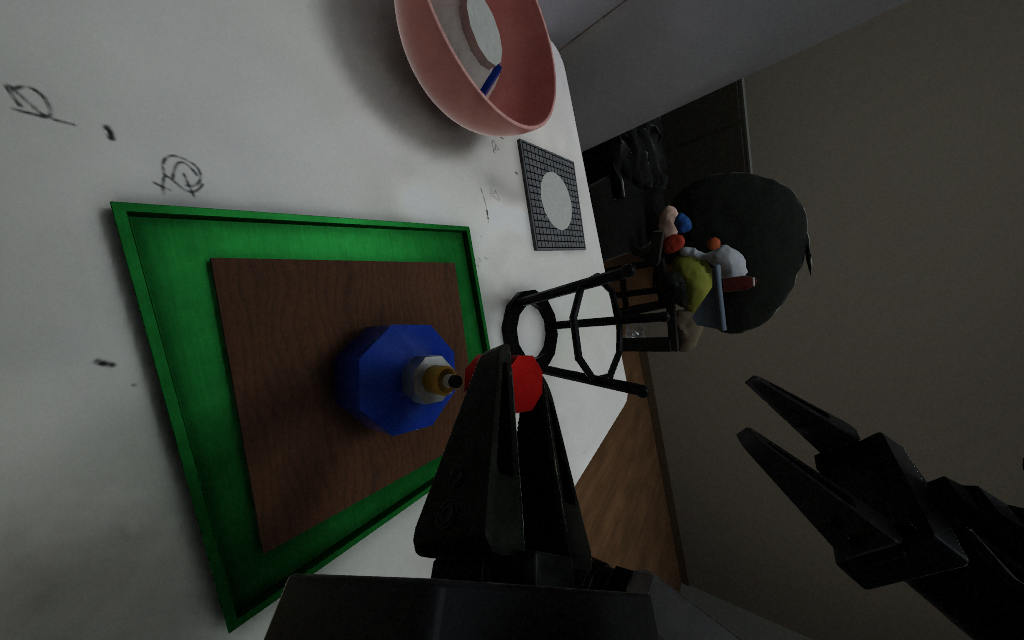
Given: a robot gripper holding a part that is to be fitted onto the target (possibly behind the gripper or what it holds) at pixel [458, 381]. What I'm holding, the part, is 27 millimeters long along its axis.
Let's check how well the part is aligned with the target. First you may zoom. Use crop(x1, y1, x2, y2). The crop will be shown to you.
crop(410, 300, 540, 430)
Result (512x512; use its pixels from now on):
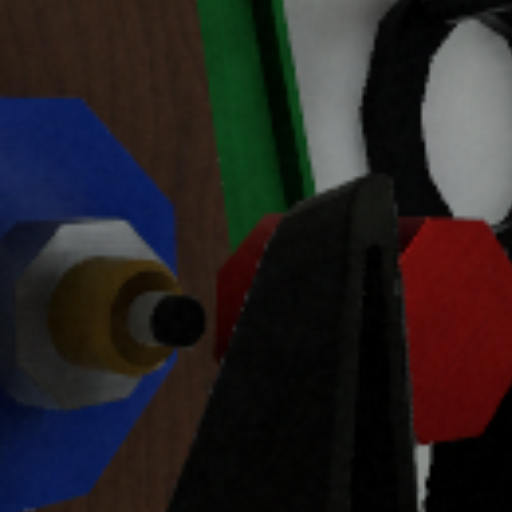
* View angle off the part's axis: 42 degrees
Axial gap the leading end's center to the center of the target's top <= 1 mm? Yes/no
No
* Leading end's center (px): (290, 311)
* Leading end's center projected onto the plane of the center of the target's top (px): (205, 304)
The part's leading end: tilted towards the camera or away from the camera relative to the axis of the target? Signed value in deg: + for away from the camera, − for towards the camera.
2
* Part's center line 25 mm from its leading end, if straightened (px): (447, 325)
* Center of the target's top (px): (191, 322)
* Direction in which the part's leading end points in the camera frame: [-0.73, 0.06, 0.68]
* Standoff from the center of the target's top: 16 mm
